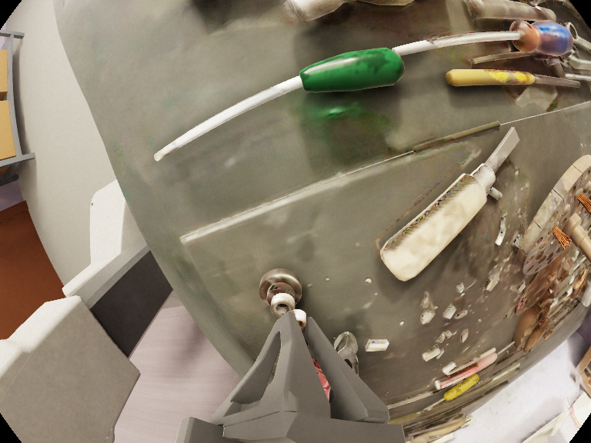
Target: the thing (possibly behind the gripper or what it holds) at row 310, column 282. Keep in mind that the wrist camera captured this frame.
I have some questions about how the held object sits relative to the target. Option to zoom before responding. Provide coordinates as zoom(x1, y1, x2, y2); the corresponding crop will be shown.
zoom(240, 250, 340, 350)
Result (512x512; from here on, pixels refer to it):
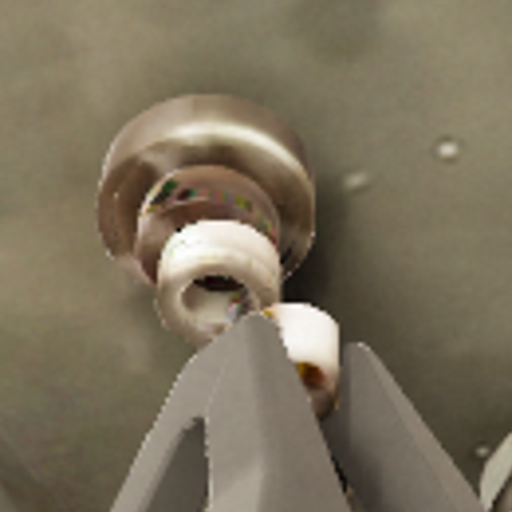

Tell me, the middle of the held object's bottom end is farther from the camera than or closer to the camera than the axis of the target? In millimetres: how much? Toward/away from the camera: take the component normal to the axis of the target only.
Closer, 1 mm

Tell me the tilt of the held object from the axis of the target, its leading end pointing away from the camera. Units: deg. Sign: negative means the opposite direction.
-10

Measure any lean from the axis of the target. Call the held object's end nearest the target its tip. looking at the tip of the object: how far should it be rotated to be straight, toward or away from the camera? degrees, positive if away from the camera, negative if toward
+10°

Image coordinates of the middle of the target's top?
(217, 309)

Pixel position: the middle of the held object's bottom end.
(293, 327)

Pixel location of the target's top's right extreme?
(281, 311)

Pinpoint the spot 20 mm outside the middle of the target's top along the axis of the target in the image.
(208, 422)

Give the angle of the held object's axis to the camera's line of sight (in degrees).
52 degrees

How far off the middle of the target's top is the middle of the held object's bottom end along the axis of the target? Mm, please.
4 mm

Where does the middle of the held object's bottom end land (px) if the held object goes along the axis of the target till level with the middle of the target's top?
(293, 308)

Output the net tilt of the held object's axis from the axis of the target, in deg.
10 degrees
